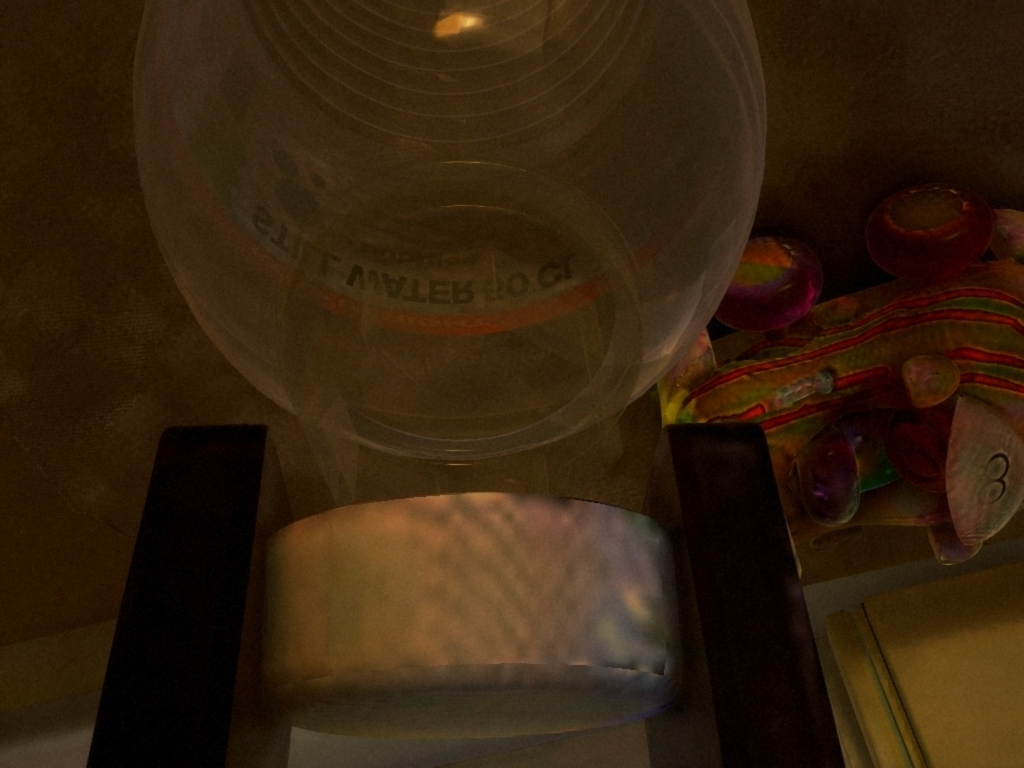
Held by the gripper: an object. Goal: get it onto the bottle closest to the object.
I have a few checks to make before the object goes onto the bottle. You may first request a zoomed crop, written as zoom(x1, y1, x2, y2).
zoom(260, 148, 880, 768)
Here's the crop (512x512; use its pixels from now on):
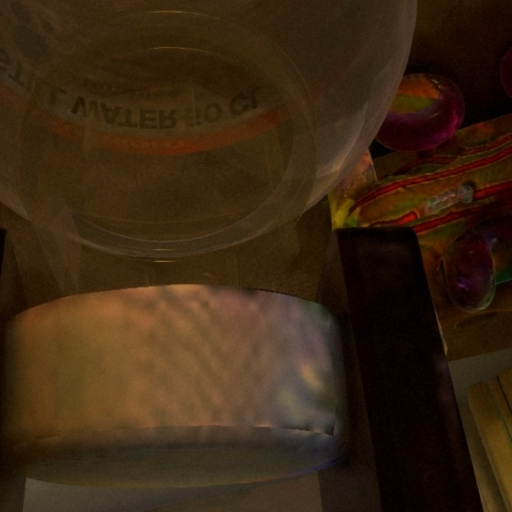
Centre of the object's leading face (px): (173, 336)
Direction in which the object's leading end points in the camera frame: [-0.03, -0.91, 0.41]
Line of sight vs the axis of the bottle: 43°
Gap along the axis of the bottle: 7.1 mm
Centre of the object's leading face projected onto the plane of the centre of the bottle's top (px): (171, 277)

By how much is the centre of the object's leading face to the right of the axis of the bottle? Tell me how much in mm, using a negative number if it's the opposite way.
0.2

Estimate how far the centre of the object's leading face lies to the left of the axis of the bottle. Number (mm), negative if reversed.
-0.2

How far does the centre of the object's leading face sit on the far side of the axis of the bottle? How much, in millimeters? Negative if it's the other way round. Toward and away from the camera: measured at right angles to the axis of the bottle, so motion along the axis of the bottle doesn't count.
4.8

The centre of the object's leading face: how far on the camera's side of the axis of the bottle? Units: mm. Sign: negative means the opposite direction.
-4.8

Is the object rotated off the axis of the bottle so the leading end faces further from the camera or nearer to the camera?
Nearer

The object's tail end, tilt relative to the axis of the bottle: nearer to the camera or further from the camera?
Further

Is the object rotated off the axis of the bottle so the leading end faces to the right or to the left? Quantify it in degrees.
1° right
